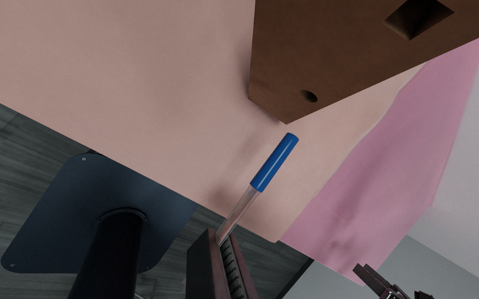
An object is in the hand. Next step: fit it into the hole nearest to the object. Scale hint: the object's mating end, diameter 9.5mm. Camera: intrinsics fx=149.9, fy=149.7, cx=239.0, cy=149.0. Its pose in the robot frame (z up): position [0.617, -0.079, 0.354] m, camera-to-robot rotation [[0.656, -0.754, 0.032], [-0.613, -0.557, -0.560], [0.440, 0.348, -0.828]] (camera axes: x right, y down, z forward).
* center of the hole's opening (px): [308, 96]
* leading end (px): [293, 135]
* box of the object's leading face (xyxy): [287, 131, 299, 139]
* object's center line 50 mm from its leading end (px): [247, 199]
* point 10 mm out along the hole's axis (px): [298, 110]
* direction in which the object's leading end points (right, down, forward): [0.58, -0.82, -0.04]
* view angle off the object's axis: 77°
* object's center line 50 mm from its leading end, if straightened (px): [248, 199]
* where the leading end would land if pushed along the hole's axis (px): [314, 106]
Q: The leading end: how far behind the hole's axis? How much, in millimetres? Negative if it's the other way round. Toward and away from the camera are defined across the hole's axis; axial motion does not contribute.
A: +7
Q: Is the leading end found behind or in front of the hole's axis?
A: behind
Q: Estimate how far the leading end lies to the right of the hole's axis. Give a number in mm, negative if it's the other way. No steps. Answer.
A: +6
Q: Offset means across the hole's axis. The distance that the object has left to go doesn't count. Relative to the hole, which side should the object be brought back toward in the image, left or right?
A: Left
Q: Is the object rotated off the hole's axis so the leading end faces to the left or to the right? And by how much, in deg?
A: right, 1°
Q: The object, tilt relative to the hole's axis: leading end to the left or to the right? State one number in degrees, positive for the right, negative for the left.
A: +1
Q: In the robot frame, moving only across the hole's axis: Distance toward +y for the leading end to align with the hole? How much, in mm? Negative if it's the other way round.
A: +10
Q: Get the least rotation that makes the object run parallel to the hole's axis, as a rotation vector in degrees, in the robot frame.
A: [0, 0, 1]
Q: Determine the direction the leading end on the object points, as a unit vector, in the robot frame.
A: [0.99, 0.13, 0.01]
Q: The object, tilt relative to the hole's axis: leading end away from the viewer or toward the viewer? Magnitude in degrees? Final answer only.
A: away, 1°
